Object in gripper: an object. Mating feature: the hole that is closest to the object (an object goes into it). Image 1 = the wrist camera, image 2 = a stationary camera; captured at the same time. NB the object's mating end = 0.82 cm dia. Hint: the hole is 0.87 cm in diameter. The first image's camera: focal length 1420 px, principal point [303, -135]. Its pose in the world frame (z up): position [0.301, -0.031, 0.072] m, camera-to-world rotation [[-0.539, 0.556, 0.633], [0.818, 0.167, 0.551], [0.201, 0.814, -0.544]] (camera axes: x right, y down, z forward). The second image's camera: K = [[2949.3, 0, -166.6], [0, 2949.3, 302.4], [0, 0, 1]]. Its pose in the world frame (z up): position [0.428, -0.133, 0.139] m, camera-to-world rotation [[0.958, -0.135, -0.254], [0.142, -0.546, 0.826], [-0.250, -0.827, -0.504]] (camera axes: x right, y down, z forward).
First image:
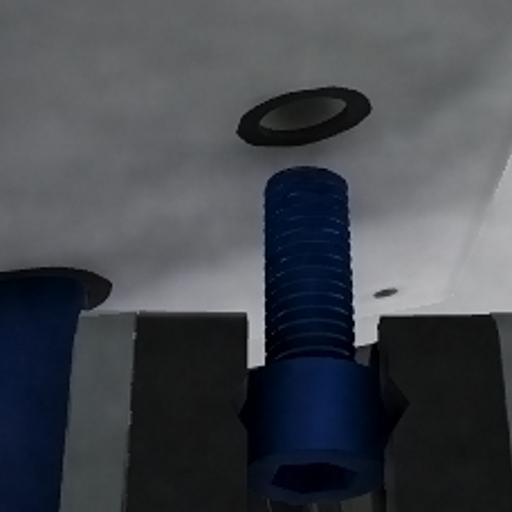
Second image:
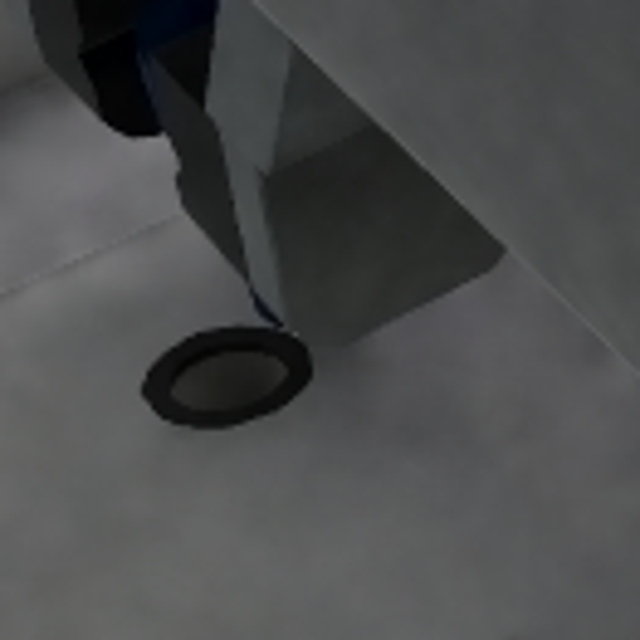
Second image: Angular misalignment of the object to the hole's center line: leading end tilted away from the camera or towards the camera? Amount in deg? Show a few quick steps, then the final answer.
Leading end at [310, 294]
10 mm back along its center line: [281, 199]
If it were straight, that would be at [287, 178]
The difference has a component of 16.1 px towards the camera
At about 7.06 px/mm, that's 16.1 / 7.06 = 2.3 mm
Its back end leans asin(2.3 / 10) = 13° that way, so its leading end points away from the camera
=> 13° away
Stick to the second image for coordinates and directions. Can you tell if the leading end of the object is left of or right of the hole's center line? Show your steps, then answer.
Leading end at [310, 294], hole at [227, 375]
Gap along the axis ≈ 3.6 mm
Pushed straight in, it lands at [319, 334]
Its miss has a component of 98.1 px right
Scale that way ≈ 13.7 px/mm
Offset = 98.1 / 13.7 = 7.2 mm
=> right
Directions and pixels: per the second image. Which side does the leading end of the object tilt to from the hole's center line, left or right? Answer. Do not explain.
right
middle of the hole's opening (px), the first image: [304, 118]
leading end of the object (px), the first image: [305, 185]
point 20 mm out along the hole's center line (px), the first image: [350, 328]
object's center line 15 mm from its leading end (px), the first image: [309, 332]
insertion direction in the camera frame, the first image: [-0.20, -0.81, 0.54]
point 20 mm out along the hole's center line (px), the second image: [175, 142]
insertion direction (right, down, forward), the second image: [0.25, 0.83, 0.50]
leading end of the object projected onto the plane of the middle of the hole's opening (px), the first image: [298, 151]
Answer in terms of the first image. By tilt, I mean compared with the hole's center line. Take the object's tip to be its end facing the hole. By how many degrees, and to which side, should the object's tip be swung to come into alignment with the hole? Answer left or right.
9 degrees, left
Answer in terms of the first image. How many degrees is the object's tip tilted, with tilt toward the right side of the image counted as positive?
9°
